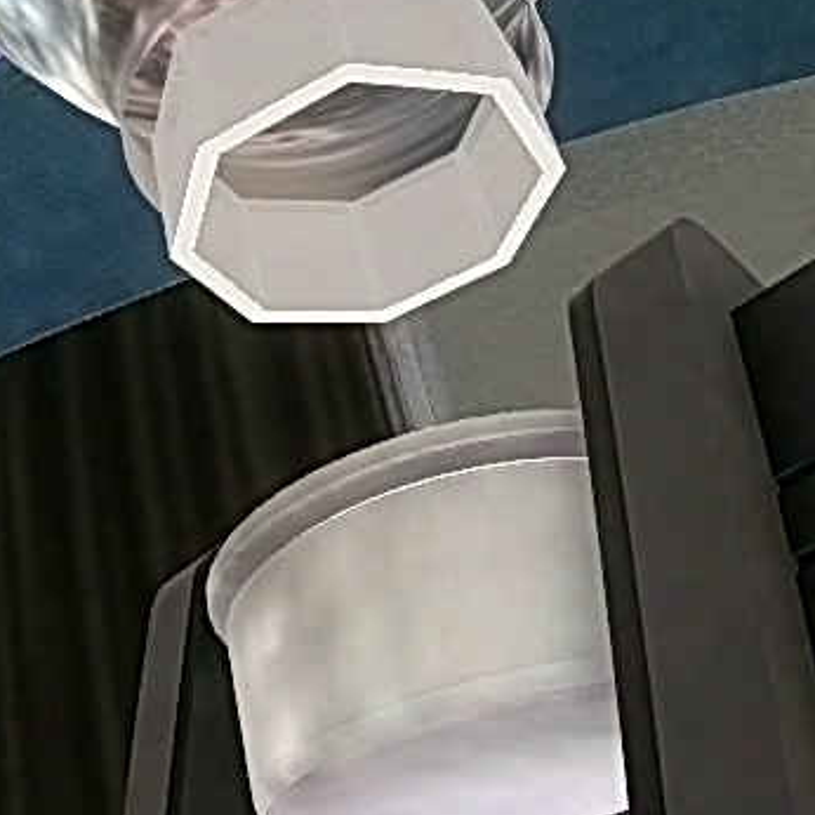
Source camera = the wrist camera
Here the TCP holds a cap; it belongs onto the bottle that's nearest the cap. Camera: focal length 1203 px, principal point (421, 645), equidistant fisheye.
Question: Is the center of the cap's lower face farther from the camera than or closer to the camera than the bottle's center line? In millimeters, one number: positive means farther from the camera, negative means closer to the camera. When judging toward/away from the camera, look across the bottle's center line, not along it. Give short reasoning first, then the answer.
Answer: Leading end at (475, 558), bottle at (369, 209)
Gap along the axis ≈ 23.0 mm
Pushed straight on, it lands at (386, 255)
Its miss has a component of 48.8 px farther from the camera
Scale that way ≈ 9.45 px/mm
Offset = 48.8 / 9.45 = 5.2 mm
So: 5.2
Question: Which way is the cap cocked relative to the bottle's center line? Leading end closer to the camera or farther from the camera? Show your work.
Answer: If it were straight, the cap would be seen about 67° from end-on
It's seen about 65° from end-on
Its rear end leans 67 - 65 = 2° closer to the camera, so its leading end points farther from the camera
So: farther
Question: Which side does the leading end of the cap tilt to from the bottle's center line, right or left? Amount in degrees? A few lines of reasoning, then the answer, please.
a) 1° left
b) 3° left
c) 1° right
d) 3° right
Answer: Leading end at (475, 558)
10 mm back along its center line: (512, 718)
If it were straight, that would be at (521, 718)
The difference has a component of 8.2 px left
At about 18.03 px/mm, that's 8.2 / 18.03 = 0.5 mm
Its rear end leans asin(0.5 / 10) = 3° that way, so its leading end points right
So: d
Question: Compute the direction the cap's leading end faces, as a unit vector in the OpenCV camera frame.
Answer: [-0.19, -0.91, 0.36]
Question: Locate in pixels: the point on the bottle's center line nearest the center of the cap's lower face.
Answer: (461, 524)
